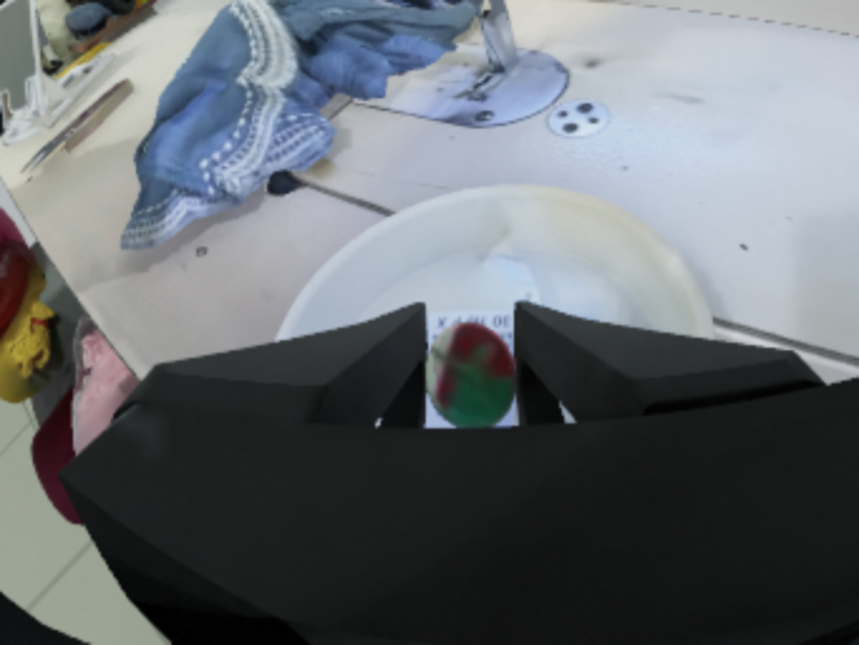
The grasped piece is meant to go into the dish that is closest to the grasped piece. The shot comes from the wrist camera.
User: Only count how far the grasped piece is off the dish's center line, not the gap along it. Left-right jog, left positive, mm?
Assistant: -4 mm
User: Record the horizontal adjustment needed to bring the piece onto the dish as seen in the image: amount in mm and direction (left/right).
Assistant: 4 mm right
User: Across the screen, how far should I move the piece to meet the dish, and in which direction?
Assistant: 4 mm to the right
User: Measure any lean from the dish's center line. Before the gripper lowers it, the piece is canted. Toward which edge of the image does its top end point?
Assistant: Right
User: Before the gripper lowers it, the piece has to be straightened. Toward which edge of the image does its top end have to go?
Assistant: Left
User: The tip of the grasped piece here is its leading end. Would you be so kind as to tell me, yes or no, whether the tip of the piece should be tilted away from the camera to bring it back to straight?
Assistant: No
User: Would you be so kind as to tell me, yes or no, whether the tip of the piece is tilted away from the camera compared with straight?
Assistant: Yes
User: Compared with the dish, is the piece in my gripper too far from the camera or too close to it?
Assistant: It's too close to the camera.
